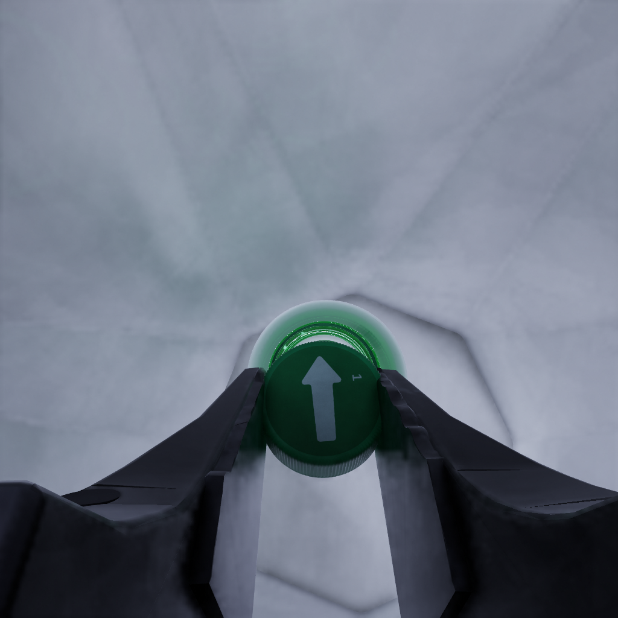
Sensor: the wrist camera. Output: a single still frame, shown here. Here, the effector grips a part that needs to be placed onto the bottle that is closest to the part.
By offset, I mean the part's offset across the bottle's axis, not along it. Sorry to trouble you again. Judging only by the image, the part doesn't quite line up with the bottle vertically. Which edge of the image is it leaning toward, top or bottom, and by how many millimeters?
Bottom, 9.5 mm

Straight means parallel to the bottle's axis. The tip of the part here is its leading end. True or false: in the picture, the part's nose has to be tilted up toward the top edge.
True

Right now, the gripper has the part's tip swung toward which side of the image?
Left
